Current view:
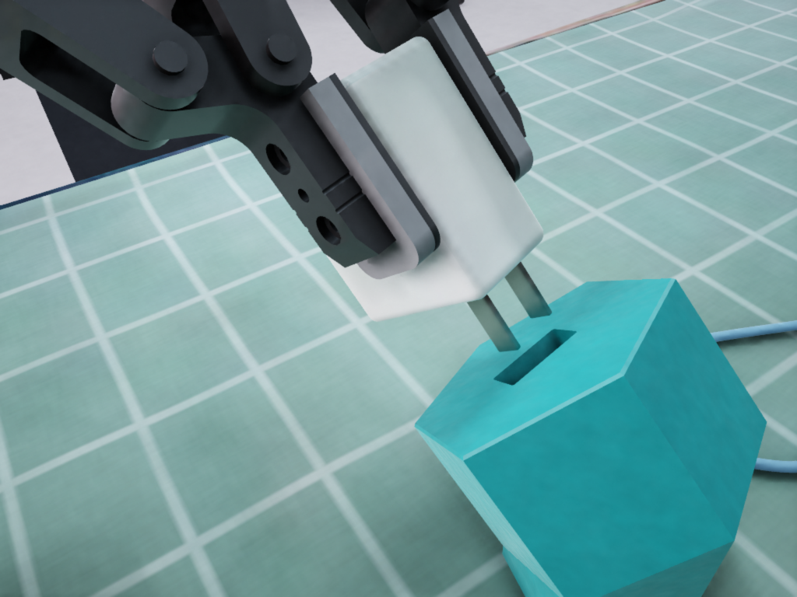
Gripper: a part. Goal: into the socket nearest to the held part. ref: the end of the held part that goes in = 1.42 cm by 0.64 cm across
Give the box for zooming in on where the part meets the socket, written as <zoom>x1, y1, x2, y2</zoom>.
<zoom>360, 160, 690, 490</zoom>
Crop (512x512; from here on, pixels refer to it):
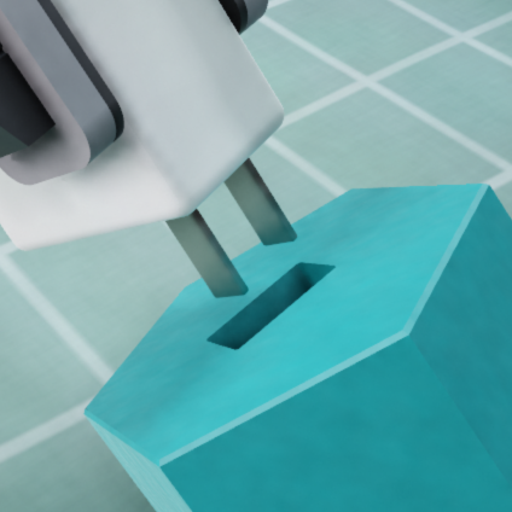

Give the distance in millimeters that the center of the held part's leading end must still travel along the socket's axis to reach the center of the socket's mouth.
5.1 mm

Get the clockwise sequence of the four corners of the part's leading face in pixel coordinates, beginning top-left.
[269, 241], [299, 236], [245, 296], [214, 299]

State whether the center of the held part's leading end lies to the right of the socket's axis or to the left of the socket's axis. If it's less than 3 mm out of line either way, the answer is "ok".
ok

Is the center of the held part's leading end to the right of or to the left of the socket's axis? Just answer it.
Right

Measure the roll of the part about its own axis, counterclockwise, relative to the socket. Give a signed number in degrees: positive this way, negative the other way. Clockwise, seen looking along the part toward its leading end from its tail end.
18.9

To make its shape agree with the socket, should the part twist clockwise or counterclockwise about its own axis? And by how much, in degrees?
Clockwise, 18.9°

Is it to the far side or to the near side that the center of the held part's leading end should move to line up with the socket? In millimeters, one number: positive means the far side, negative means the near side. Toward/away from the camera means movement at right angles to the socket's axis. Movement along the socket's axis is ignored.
-1.1

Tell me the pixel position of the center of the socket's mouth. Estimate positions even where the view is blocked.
[269, 304]

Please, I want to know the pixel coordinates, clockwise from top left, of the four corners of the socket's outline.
[205, 340], [299, 262], [337, 265], [237, 350]

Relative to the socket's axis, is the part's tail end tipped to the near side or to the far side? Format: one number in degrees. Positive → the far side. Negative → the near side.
-3.0

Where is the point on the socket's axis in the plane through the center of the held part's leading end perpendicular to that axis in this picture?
[249, 275]

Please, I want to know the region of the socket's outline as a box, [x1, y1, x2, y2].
[205, 262, 337, 350]

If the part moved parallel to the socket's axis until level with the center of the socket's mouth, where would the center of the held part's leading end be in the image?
[277, 296]

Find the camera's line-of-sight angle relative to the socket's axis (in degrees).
70.4°

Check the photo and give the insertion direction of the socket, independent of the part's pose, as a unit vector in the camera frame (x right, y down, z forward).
[0.58, 0.80, 0.15]

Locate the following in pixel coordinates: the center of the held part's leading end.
[257, 267]

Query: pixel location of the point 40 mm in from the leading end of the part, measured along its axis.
[107, 32]
